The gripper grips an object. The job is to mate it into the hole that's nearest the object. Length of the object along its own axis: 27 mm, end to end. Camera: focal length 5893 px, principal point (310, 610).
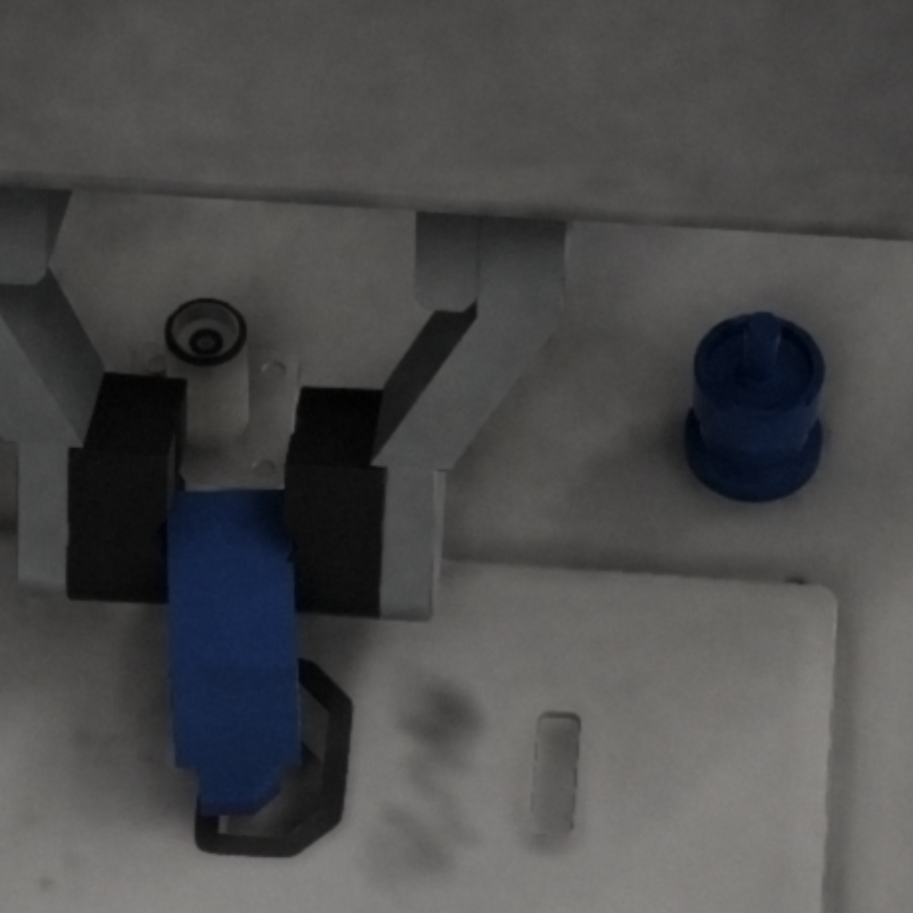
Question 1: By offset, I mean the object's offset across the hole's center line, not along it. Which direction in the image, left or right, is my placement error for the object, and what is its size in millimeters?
Left, 3.5 mm
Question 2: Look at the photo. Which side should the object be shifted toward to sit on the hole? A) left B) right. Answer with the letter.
B
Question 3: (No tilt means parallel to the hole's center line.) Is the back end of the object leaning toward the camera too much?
No
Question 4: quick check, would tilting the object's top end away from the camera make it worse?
yes
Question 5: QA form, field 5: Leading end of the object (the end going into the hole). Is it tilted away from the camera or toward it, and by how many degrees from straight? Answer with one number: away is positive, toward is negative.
-4°
